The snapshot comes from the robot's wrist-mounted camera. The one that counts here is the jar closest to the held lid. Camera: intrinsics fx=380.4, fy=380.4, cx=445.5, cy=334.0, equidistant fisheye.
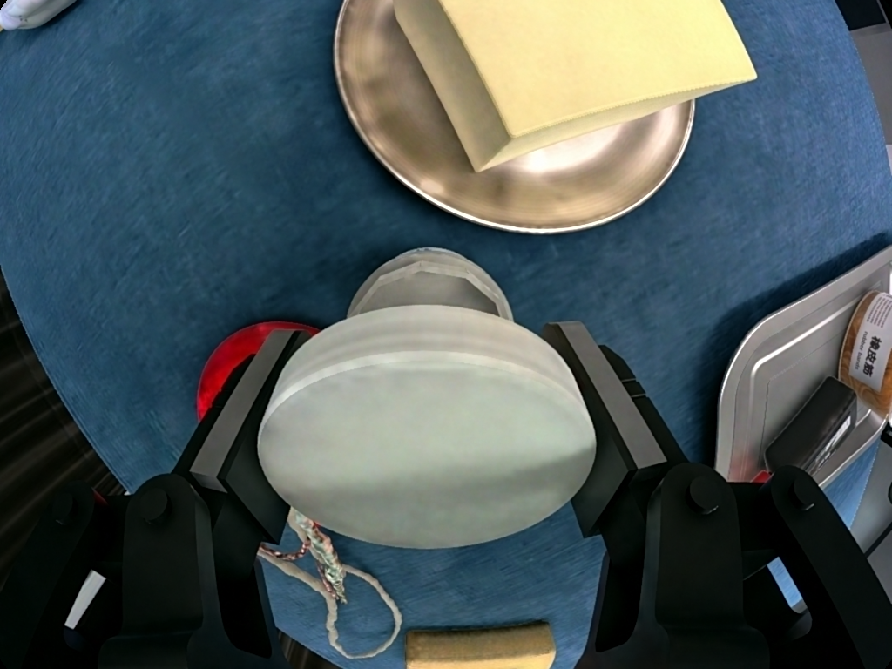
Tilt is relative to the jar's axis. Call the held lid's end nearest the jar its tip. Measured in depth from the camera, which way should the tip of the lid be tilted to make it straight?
Away from the camera
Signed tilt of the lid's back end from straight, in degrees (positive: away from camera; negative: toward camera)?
+19°
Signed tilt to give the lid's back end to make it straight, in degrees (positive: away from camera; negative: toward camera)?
-19°
